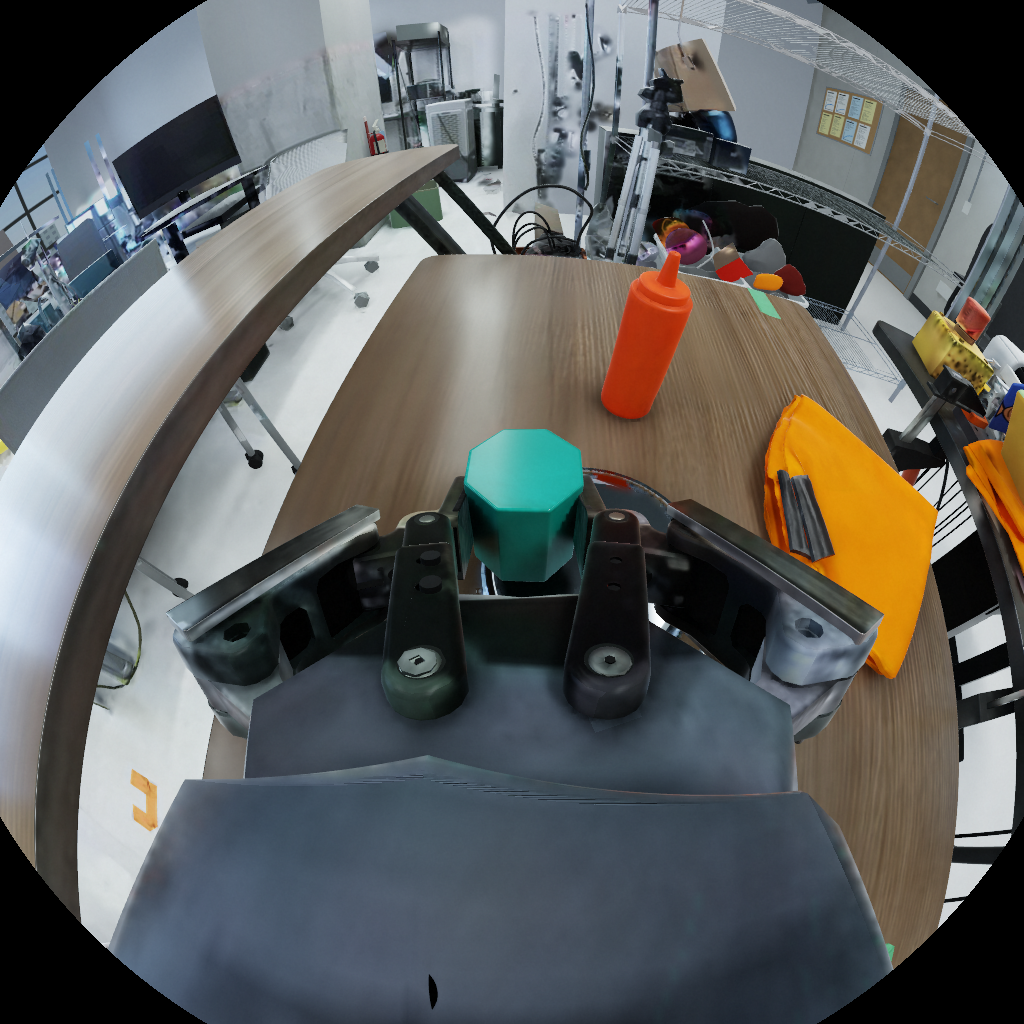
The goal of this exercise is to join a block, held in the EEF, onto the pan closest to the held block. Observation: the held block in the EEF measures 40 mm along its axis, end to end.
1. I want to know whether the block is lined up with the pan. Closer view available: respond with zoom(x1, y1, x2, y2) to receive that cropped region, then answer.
zoom(220, 370, 830, 980)
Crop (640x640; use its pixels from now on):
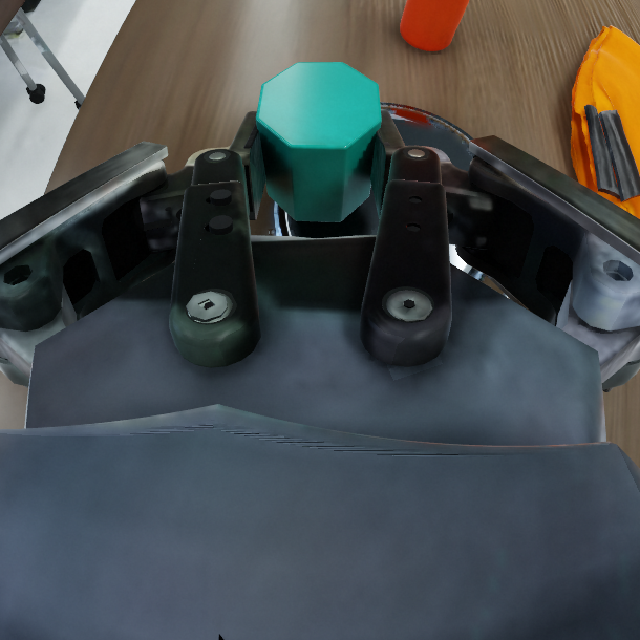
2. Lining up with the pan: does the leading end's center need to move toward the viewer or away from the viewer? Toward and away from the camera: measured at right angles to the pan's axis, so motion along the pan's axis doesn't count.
away
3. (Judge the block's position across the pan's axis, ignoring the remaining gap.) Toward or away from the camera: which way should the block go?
Away from the camera
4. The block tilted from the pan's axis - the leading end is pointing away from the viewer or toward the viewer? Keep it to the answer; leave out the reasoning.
toward
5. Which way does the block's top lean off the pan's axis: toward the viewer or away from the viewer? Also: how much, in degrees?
away, 9°
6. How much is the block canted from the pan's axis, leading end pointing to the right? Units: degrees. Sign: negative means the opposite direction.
2
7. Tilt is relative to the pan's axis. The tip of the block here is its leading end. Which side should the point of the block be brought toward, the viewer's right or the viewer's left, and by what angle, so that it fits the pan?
The viewer's left, 2°
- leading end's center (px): (319, 178)
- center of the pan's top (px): (395, 198)
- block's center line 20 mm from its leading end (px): (320, 143)
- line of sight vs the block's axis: 37°
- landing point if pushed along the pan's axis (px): (319, 199)
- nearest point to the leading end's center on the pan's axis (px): (403, 177)
